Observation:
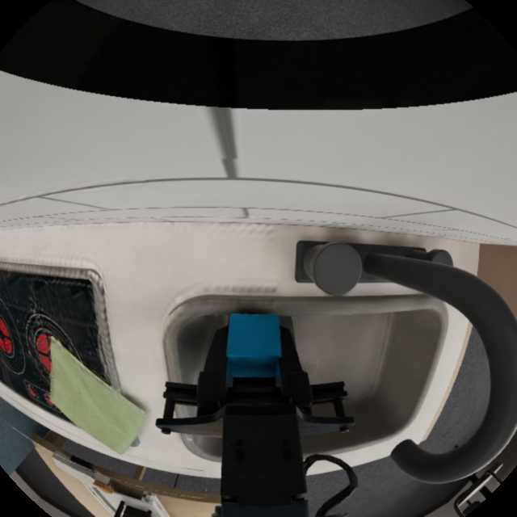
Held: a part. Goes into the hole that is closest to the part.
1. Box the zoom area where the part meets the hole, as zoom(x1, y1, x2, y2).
zoom(180, 280, 310, 410)
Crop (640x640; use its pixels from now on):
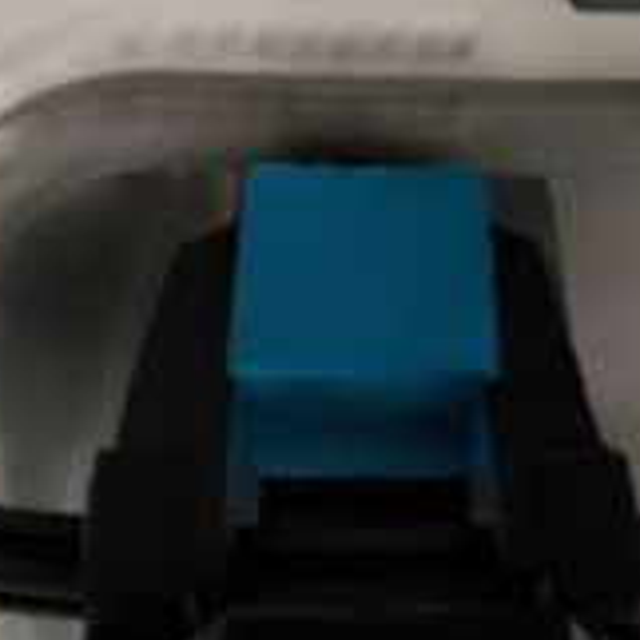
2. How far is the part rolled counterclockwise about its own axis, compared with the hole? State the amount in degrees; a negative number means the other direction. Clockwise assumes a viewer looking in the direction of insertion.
1
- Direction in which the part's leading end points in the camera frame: [-0.06, 0.79, 0.61]
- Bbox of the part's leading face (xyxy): [240, 282, 473, 483]
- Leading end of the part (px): (358,380)
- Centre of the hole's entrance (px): (404,407)
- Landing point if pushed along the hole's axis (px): (356,404)
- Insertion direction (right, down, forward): [-0.08, 0.85, 0.53]
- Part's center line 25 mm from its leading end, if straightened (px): (370,269)
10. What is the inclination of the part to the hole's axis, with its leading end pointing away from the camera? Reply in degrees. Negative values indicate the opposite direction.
6
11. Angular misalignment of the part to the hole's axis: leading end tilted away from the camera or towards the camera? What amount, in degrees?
Away, 6°
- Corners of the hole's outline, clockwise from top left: (291,305), (515,316), (532,515), (276,506)
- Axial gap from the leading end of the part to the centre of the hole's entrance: 6 mm
